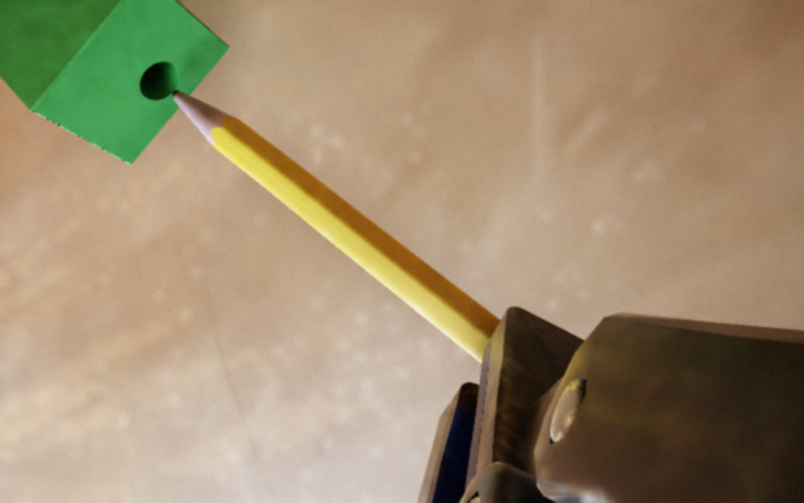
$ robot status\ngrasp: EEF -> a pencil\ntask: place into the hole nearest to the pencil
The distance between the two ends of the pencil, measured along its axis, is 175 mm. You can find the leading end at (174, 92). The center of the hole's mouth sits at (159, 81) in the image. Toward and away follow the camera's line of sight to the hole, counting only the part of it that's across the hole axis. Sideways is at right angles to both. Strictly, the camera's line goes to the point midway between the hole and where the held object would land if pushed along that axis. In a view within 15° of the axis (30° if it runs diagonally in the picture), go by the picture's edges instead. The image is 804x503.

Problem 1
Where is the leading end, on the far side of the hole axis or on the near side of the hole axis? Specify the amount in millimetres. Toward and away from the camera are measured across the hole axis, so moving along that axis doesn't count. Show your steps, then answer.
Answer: Leading end at (174, 92), hole at (159, 81)
Gap along the axis ≈ 2.7 mm
Pushed straight in, it lands at (166, 85)
Its miss has a component of 8.1 px to the far side
Scale that way ≈ 3.95 px/mm
Offset = 8.1 / 3.95 = 2.1 mm
Final answer: 2.1 mm to the far side
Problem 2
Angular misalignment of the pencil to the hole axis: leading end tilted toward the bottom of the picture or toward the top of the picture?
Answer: down
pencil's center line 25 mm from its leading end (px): (257, 158)
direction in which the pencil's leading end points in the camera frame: [-0.71, -0.55, 0.44]
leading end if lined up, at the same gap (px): (167, 88)
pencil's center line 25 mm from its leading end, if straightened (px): (250, 165)
